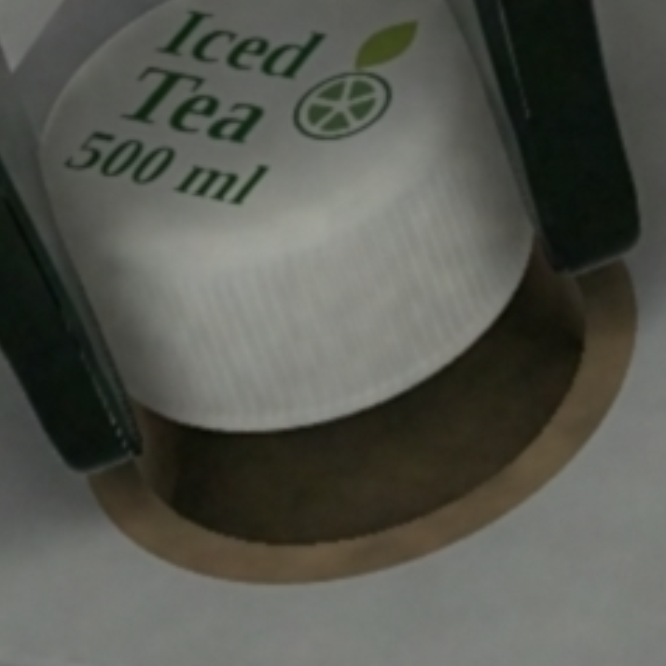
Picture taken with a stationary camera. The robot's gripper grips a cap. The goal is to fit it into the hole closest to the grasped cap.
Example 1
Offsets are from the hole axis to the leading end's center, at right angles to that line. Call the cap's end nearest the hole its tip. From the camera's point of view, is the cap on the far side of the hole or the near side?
The far side
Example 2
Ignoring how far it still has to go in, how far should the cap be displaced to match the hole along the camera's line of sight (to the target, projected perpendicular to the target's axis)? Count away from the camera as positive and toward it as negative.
-8 mm
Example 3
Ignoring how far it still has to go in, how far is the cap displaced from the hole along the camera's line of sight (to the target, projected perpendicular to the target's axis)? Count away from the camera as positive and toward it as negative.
+8 mm
